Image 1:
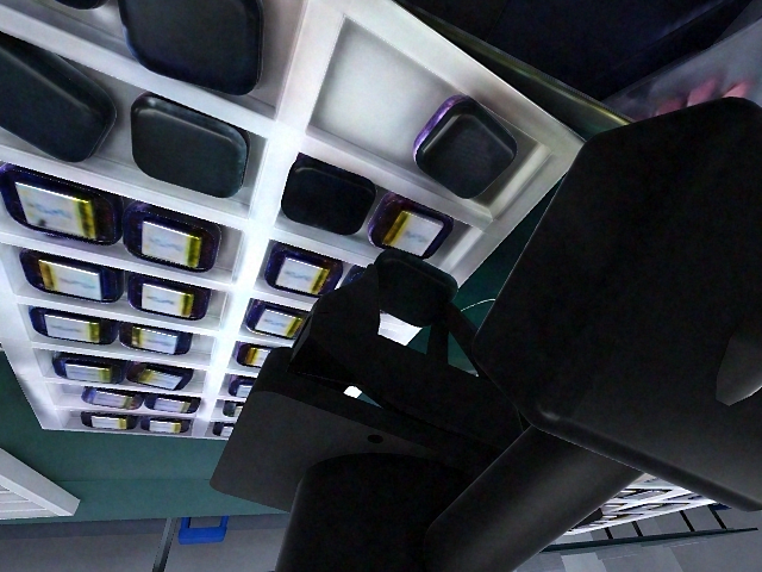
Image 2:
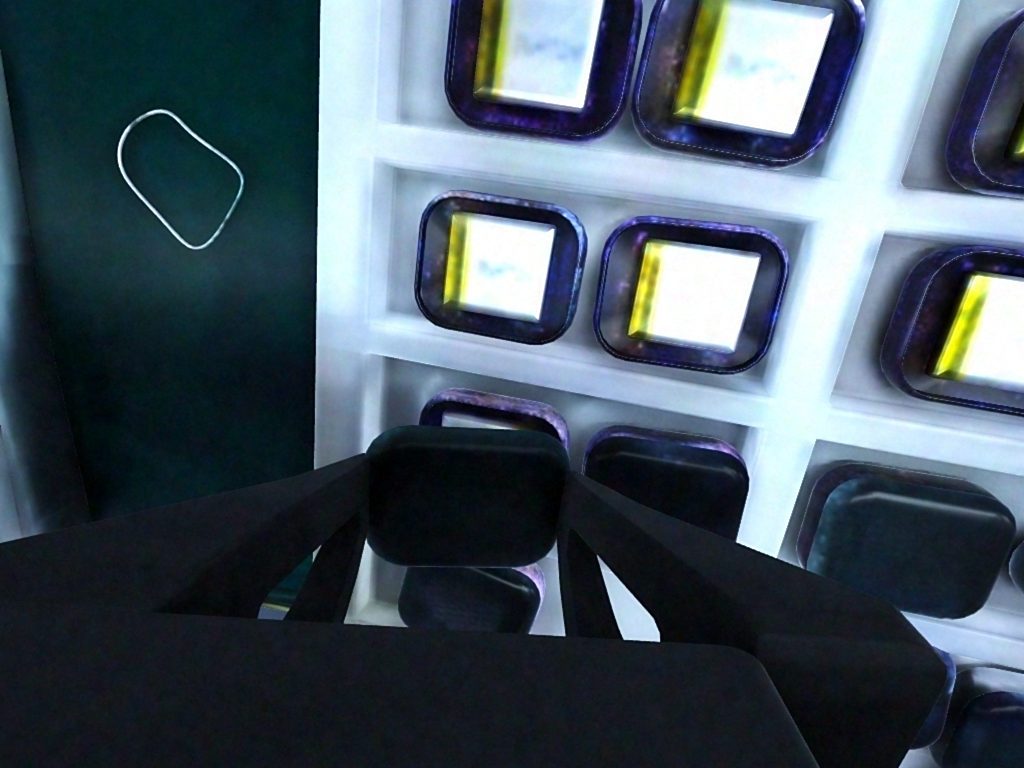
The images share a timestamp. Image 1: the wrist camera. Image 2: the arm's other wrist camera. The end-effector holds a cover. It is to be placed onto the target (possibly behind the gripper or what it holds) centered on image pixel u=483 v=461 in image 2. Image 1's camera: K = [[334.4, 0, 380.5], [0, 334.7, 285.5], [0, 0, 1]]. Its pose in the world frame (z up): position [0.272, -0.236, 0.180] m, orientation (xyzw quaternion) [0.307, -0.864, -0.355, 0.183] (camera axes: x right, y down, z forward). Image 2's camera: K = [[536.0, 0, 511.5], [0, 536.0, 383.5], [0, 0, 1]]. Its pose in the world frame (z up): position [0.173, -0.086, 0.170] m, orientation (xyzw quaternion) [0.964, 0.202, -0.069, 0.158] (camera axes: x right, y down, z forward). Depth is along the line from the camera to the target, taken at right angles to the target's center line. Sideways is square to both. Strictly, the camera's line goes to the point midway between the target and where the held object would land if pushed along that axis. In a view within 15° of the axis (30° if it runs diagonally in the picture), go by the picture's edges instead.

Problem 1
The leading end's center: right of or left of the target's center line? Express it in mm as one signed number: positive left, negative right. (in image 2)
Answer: -1.2
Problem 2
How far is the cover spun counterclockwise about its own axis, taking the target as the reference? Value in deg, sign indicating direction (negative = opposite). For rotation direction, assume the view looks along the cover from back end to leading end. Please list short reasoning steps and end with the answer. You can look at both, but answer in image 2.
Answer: Across its leading end, its midline runs from (364, 496) to (563, 502)
Matched to the target, that would run from (364, 496) to (563, 502)
So it's rolled about 0°
=> 0
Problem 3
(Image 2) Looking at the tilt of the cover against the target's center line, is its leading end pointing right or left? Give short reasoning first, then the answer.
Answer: Leading end at (466, 499)
10 mm back along its center line: (467, 528)
If it were straight, that would be at (453, 521)
The difference has a component of 15.2 px right
At about 4.66 px/mm, that's 15.2 / 4.66 = 3.3 mm
Its back end leans asin(3.3 / 10) = 19° that way, so its leading end points left
=> Left
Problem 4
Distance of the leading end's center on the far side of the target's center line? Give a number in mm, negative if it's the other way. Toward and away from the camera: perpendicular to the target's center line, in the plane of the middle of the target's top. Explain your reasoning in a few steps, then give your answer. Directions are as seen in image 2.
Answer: Image 2: leading end at (466, 499), target at (483, 461)
Image 1: leading end at (408, 289), target at (412, 235)
Let g be the gap along the axis, d the offset away from image 2's camera, and s the offset to the right in image 2
s ≈ 1.2 mm
In image 2 it looks 9.4 mm out along the axis: 0.48 g + 0.88 d - 0.01 s = 9.4
In image 1 it looks 27.2 mm out along the axis: 0.64 g - 0.35 d - 0.69 s = 27.2
Solving: g = 38.2 mm, d = -10.2 mm
=> -10.2
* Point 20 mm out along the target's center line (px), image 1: (418, 257)
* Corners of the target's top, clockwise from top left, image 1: (402, 209), (445, 225), (421, 257), (380, 244)
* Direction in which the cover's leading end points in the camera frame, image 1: [0.13, -0.54, 0.83]
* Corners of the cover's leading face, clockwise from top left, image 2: (363, 422), (576, 431), (552, 564), (364, 562)
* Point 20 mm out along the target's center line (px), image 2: (465, 492)
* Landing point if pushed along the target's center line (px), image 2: (501, 437)
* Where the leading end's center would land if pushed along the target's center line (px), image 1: (398, 243)
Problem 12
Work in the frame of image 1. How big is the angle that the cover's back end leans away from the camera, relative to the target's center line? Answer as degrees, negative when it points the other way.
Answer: -17
